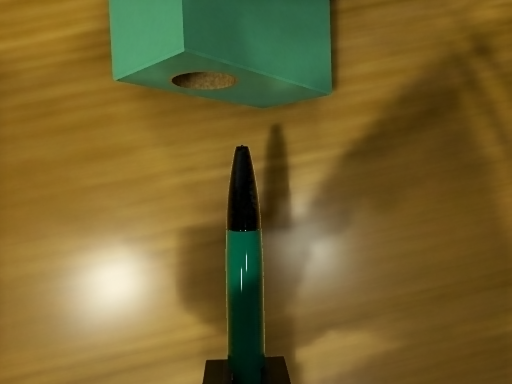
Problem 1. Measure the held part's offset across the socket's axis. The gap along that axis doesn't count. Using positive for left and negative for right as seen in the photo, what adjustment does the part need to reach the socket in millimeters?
+9.2 mm
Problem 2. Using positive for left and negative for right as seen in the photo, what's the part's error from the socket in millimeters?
-9.2 mm
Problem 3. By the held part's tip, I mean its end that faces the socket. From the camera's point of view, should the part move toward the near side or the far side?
Toward the near side.
